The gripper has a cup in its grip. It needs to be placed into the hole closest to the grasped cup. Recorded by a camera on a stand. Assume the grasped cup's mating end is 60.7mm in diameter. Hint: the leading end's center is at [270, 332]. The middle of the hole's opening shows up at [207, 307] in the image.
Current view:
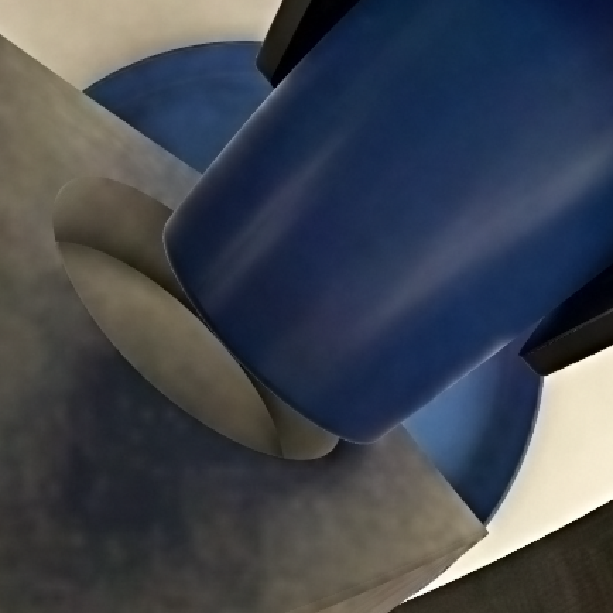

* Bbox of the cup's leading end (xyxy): [158, 224, 374, 447]
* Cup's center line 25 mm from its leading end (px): [365, 241]
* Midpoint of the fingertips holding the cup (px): [402, 213]
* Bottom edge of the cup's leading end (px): [374, 433]
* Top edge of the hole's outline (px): [88, 175]
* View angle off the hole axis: 68.8°
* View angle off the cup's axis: 76.3°
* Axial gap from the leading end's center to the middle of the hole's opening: 2.5 mm
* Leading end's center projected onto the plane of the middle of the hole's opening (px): [262, 341]

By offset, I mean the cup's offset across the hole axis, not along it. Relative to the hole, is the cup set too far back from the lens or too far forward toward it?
Too far back from the lens, 7.5 mm.

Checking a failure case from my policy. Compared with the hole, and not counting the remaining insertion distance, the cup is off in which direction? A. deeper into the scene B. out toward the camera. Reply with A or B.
A

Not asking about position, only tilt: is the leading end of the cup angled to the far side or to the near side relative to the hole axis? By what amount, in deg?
4.9° to the near side

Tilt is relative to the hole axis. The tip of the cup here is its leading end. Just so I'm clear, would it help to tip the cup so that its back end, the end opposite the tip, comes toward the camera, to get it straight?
Yes
